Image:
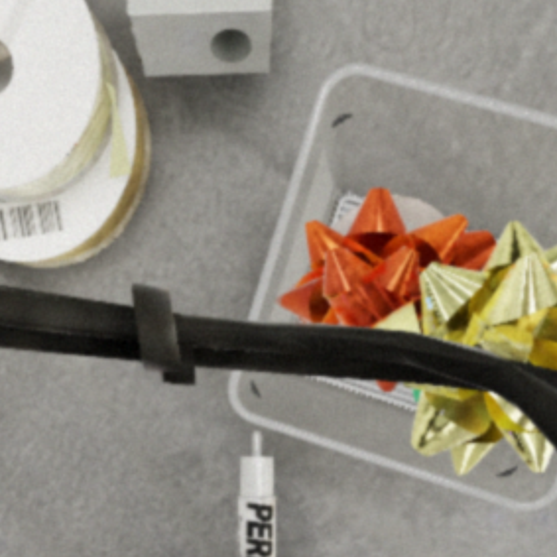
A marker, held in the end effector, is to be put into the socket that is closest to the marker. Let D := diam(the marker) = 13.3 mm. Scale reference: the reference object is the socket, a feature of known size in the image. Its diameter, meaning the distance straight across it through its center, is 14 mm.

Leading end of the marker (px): [257, 430]
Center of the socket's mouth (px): [231, 46]
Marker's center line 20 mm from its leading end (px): [256, 490]
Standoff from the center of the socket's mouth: 128.8 mm
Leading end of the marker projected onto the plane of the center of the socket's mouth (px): [253, 73]
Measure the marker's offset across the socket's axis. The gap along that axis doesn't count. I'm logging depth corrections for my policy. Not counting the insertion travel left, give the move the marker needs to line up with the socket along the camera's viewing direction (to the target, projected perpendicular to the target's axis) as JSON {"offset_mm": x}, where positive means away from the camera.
{"offset_mm": -12.2}
